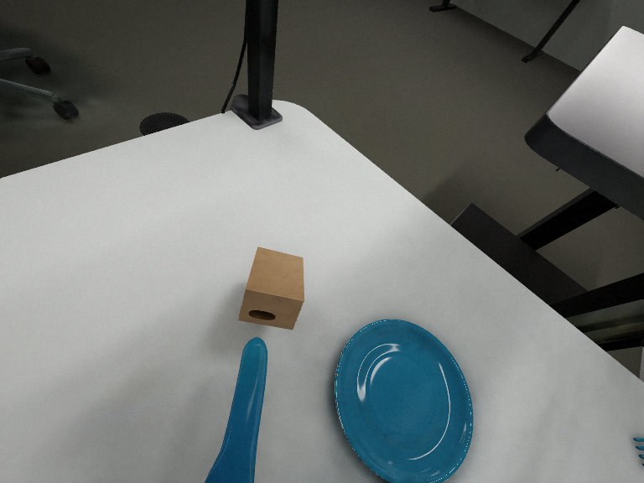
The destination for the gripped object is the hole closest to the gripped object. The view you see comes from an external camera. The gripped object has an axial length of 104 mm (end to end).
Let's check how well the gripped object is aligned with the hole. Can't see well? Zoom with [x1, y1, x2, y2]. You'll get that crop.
[180, 280, 350, 450]
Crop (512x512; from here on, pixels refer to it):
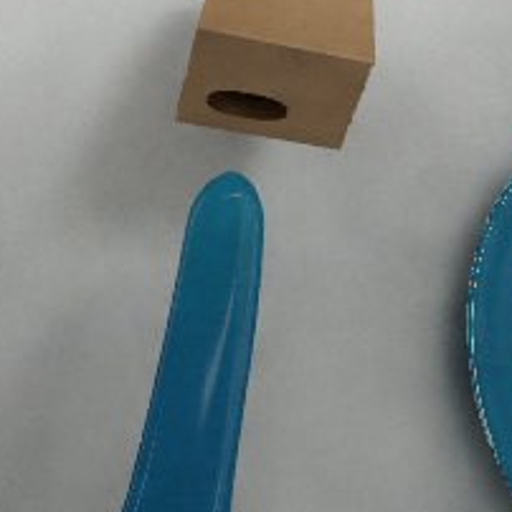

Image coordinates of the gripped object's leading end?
(233, 175)

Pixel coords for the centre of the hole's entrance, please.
(247, 105)

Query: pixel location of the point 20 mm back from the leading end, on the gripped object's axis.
(213, 296)

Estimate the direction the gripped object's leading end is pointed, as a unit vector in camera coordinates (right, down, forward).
[-0.07, -0.55, 0.83]

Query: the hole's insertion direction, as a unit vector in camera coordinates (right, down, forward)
[-0.08, -0.47, 0.88]

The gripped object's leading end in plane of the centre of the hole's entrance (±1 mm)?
No

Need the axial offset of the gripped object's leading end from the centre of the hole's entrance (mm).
12.6

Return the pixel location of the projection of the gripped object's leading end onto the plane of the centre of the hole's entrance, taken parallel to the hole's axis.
(243, 119)

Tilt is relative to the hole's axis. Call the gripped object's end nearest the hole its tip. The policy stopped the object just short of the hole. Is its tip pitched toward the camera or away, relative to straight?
Its tip is pitched toward the camera.

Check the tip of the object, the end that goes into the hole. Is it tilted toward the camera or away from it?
Toward the camera

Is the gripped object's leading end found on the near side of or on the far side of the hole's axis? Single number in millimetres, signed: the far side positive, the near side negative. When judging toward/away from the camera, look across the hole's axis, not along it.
3.3
